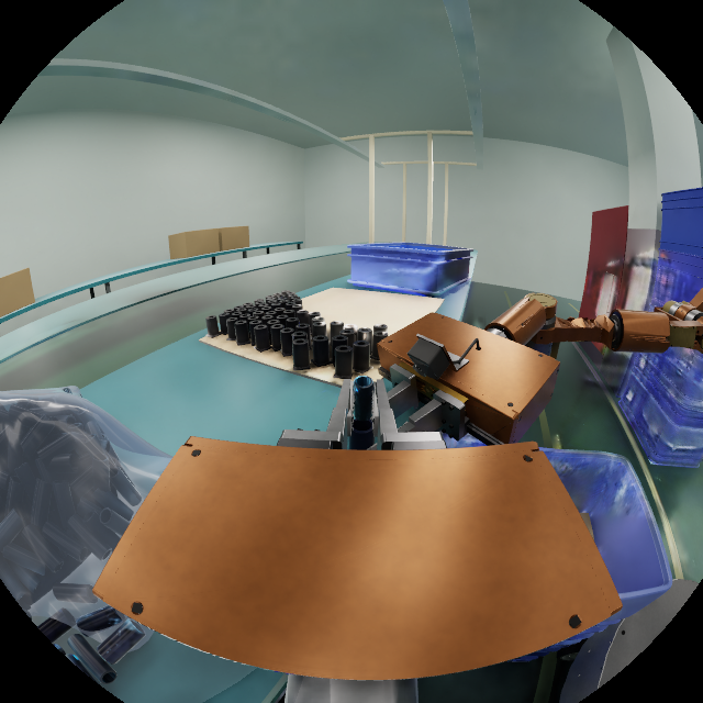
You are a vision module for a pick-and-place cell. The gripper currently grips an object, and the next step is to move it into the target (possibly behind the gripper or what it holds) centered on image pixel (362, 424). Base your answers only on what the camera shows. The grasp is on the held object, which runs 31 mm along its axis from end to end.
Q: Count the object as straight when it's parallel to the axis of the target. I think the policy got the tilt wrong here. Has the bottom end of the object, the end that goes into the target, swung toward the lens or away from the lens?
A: away
